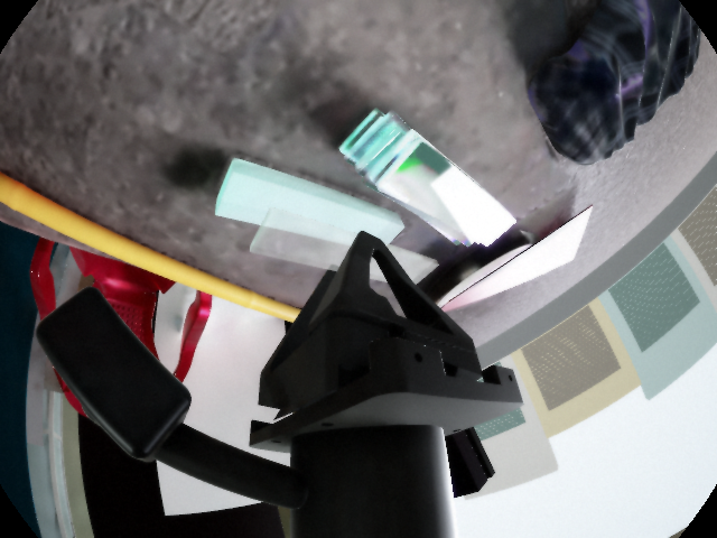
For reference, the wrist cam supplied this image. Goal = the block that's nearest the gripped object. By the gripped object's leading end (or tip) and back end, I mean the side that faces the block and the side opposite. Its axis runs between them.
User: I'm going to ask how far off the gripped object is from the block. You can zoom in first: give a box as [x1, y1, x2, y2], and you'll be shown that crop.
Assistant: [180, 40, 550, 410]
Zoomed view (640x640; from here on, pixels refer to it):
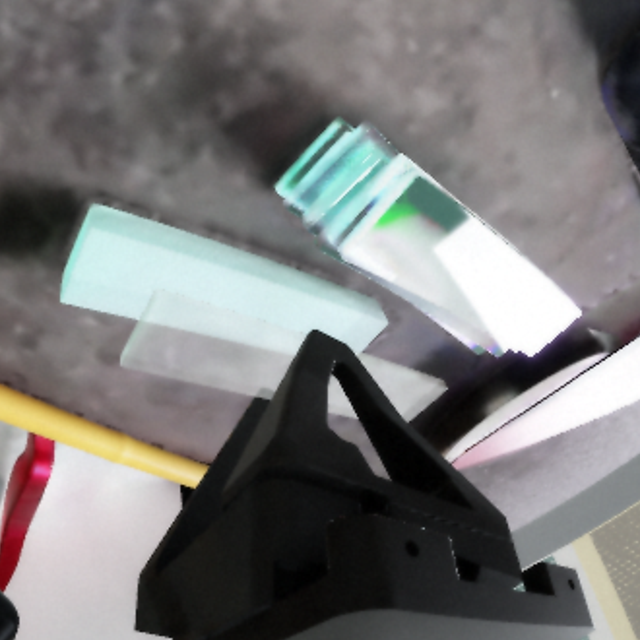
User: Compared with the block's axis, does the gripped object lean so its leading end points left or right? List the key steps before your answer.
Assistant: Leading end at (305, 368)
10 mm back along its center line: (313, 391)
If it were straight, that would be at (314, 391)
The difference has a component of 1.3 px left
At about 3.1 px/mm, that's 1.3 / 3.1 = 0.4 mm
Its back end leans asin(0.4 / 10) = 2° that way, so its leading end points right
Answer: right
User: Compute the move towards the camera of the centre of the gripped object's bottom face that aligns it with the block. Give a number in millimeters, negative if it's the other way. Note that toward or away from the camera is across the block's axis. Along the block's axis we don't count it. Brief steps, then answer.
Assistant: Leading end at (305, 368), block at (243, 311)
Gap along the axis ≈ 24.2 mm
Pushed straight on, it lands at (287, 317)
Its miss has a component of 20.0 px farther from the camera
Scale that way ≈ 1.92 px/mm
Offset = 20.0 / 1.92 = 10.4 mm
Answer: 10.4
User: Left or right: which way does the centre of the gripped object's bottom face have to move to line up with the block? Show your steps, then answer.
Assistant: Leading end at (305, 368), block at (243, 311)
Gap along the axis ≈ 24.2 mm
Pushed straight on, it lands at (287, 317)
Its miss has a component of 39.3 px right
Scale that way ≈ 2.82 px/mm
Offset = 39.3 / 2.82 = 13.9 mm
Answer: left
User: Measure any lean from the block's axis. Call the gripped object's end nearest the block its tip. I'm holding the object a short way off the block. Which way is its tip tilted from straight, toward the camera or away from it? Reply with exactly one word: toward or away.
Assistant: away
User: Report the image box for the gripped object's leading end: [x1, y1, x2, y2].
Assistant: [120, 286, 443, 419]
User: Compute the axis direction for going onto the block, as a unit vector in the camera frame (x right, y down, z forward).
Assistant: [-0.29, -0.79, 0.54]
